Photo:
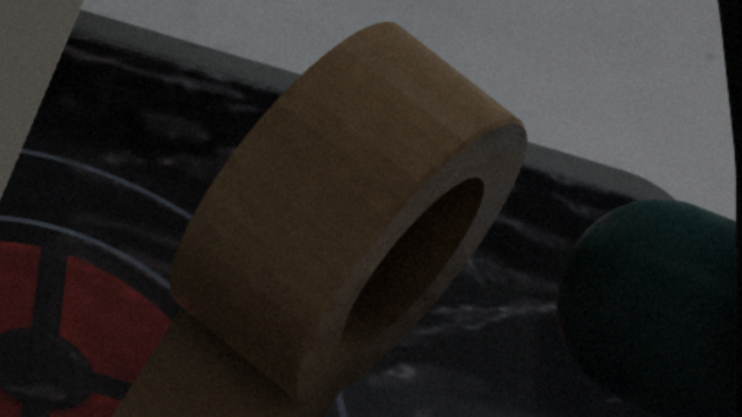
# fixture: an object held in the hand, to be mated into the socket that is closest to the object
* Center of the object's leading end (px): (575, 267)
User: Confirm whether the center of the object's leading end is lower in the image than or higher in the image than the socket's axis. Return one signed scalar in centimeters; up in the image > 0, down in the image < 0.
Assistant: 1.22
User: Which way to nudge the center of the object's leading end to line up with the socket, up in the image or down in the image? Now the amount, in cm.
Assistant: Down, 1.22 cm
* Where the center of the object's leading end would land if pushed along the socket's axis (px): (482, 193)
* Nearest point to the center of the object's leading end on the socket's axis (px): (506, 339)
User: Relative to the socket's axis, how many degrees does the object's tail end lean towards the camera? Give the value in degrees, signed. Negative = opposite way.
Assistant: 11.7
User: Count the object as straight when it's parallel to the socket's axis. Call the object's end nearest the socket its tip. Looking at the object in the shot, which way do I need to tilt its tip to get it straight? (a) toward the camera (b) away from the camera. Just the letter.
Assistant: a
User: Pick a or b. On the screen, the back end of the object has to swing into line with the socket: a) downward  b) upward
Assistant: a
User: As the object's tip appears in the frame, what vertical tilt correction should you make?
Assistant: Tip tilted up
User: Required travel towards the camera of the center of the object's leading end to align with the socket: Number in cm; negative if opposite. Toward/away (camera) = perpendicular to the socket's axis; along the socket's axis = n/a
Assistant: 0.46
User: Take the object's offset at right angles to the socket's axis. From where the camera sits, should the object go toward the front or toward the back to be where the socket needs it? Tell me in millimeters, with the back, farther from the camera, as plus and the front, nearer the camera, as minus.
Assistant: -4.6 mm
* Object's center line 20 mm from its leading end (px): (716, 326)
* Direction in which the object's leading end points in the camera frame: [-0.81, -0.35, 0.47]
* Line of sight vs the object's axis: 66.9°
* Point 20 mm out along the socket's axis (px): (537, 364)
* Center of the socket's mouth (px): (413, 264)
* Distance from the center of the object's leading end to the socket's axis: 1.31 cm
